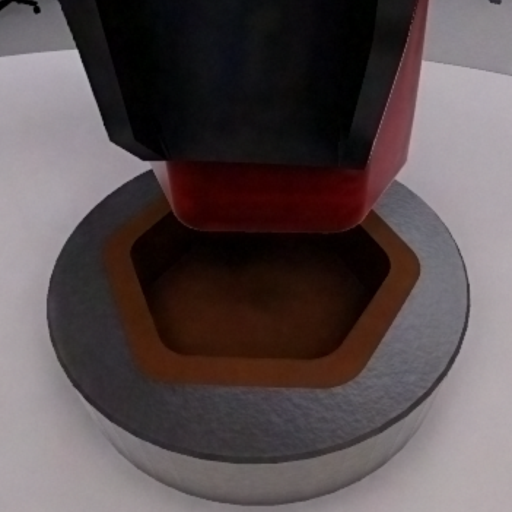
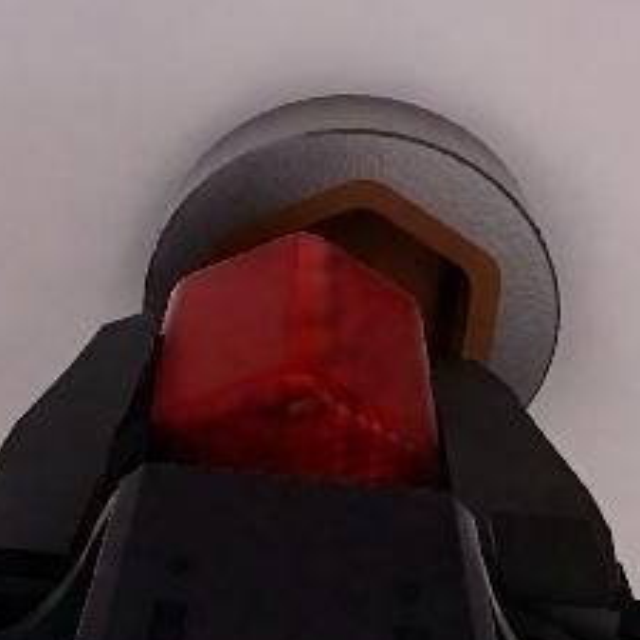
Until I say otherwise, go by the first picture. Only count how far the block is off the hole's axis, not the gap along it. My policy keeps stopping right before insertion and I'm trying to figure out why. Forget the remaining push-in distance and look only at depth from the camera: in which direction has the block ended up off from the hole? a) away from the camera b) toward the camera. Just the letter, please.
a

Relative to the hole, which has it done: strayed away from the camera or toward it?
away

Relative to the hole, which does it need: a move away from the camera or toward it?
toward

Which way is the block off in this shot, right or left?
It's off to the right.

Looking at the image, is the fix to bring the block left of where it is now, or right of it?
The fix is to bring it left.

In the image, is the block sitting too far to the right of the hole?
Yes
